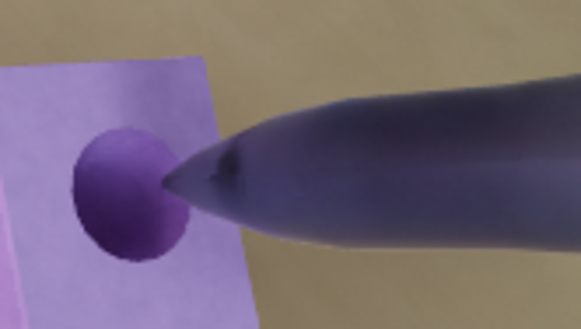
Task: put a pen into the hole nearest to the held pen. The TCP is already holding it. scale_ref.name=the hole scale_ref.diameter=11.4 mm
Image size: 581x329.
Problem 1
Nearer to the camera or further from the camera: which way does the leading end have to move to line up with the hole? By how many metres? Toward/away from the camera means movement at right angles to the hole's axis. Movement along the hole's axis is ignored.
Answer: Further, 0.0004 m
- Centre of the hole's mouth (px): (133, 194)
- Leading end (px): (168, 182)
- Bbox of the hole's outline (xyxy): [72, 127, 191, 261]
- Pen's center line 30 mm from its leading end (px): (443, 170)
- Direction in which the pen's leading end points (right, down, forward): [-0.58, 0.04, 0.81]
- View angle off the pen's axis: 32.2 degrees
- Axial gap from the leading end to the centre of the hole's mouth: 0.0062 m
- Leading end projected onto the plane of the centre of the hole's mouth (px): (130, 197)
